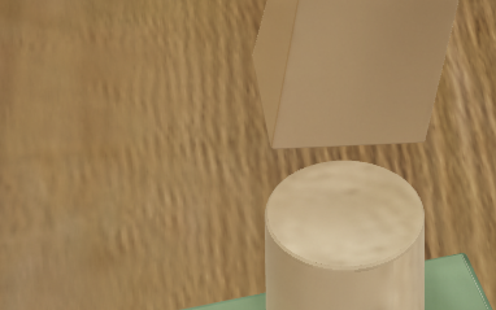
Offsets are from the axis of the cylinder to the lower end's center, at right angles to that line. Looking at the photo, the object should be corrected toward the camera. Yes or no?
No
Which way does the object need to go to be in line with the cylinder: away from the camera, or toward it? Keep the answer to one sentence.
It needs to go away from the camera.
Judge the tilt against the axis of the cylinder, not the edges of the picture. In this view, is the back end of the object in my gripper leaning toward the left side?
No
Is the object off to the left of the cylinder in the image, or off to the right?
It's off to the left.
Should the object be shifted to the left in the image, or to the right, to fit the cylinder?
It should be shifted to the right.
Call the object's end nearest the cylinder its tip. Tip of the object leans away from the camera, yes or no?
Yes
